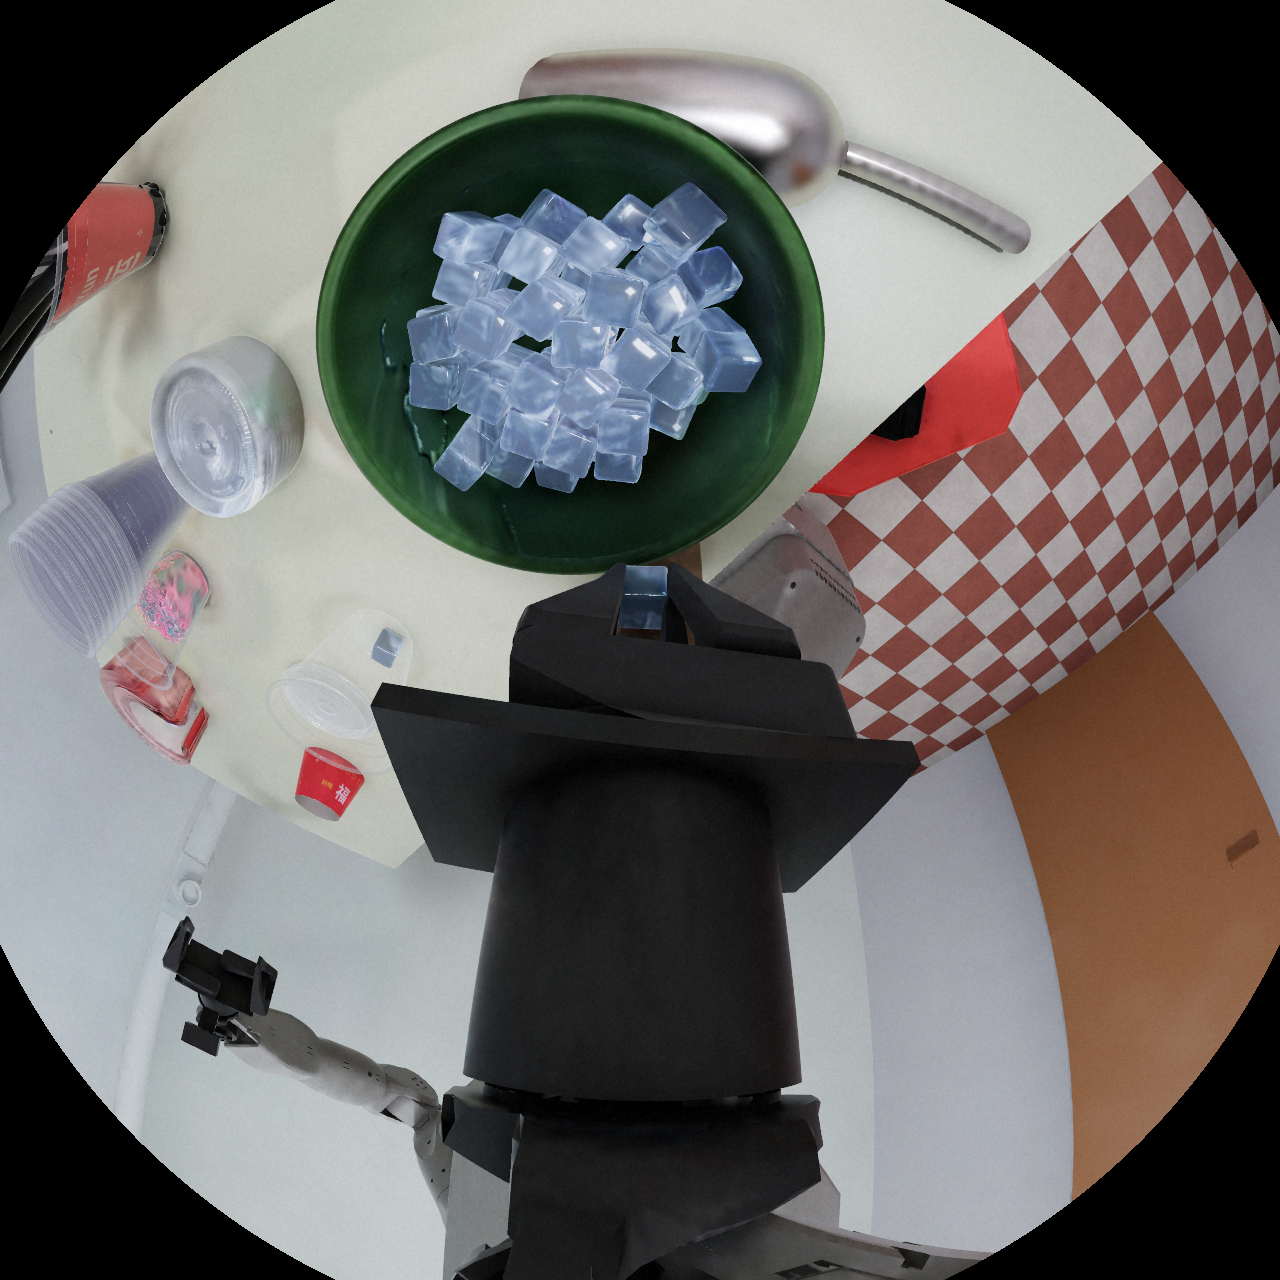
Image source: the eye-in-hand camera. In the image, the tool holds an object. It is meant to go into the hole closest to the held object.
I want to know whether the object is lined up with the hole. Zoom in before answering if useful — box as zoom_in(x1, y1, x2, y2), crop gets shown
zoom_in(610, 540, 730, 660)
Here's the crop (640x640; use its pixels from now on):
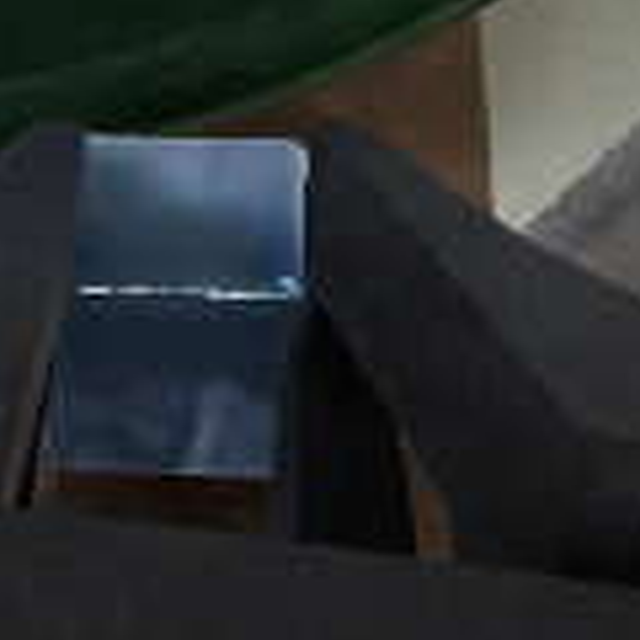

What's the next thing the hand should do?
Tilt the object's tail end 4 degrees away from the camera, pivoting on its leading end. Then guide it straight in.

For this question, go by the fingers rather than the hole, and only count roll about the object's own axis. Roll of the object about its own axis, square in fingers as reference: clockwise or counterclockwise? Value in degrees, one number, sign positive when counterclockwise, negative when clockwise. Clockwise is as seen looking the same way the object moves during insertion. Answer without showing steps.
0

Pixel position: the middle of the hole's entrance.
x=178, y=413

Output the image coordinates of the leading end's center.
x=179, y=394

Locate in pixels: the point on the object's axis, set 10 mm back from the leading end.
x=180, y=294

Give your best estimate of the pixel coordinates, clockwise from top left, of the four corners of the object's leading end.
x=62, y=306, x=307, y=314, x=305, y=489, x=43, y=480

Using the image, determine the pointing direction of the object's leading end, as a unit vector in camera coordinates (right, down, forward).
[0.00, 0.66, 0.75]

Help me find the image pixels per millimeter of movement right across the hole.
13.7

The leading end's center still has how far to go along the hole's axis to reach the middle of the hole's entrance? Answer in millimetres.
2.0 mm

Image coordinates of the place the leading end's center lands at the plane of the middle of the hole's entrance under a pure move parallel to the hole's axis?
x=178, y=415

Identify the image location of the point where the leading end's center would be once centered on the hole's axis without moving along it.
x=179, y=392
